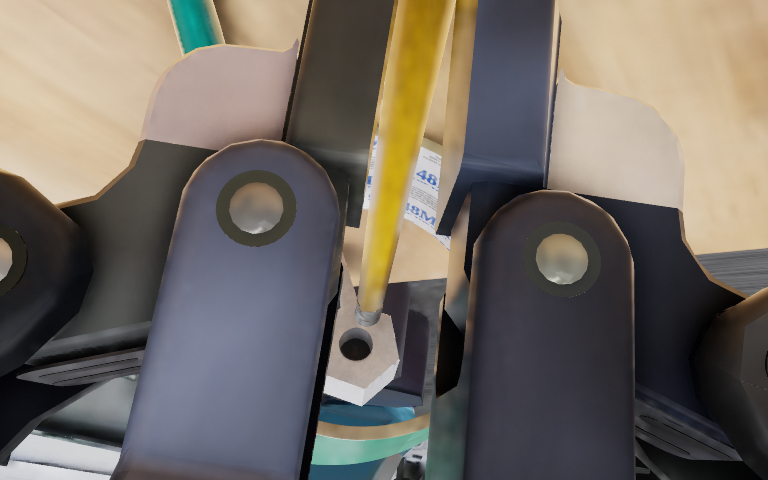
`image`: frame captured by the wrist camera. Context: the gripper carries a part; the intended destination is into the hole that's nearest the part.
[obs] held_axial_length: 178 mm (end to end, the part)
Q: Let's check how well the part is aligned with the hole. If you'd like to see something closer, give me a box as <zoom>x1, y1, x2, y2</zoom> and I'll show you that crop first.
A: <zoom>280, 260, 420, 400</zoom>
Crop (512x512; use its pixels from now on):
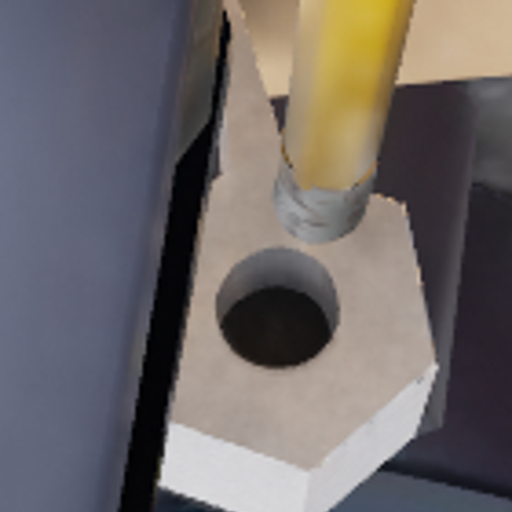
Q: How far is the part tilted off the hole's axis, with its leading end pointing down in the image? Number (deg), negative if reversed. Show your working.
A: Leading end at (319, 198)
30 mm back along its center line: (341, 79)
If it were straight, that would be at (334, 80)
The difference has a component of 1.2 px up in the image
At about 13.13 px/mm, that's 1.2 / 13.13 = 0.1 mm
Its rear end leans asin(0.1 / 30) = 0° that way
Final answer: 0
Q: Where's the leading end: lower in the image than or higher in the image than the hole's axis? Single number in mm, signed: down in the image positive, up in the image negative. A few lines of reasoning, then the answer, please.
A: Leading end at (319, 198), hole at (278, 307)
Gap along the axis ≈ 45.5 mm
Pushed straight in, it lands at (303, 329)
Its miss has a component of 21.4 px down in the image
Scale that way ≈ 9.96 px/mm
Offset = 21.4 / 9.96 = 2.1 mm
Final answer: 2.1
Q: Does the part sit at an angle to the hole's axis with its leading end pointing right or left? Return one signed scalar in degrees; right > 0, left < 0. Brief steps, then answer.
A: Leading end at (319, 198)
30 mm back along its center line: (341, 79)
If it were straight, that would be at (334, 80)
The difference has a component of 6.9 px right
At about 13.85 px/mm, that's 6.9 / 13.85 = 0.5 mm
Its rear end leans asin(0.5 / 30) = 1° that way, so its leading end points left
Final answer: -1
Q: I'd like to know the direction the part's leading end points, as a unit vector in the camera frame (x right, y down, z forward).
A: [-0.07, 0.38, 0.92]
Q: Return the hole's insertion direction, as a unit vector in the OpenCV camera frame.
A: [-0.06, 0.38, 0.92]
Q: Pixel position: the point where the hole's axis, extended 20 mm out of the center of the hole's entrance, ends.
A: (283, 254)
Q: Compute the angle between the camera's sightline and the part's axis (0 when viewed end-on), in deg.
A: 17°
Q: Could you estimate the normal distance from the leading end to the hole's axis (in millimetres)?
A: 3.3 mm
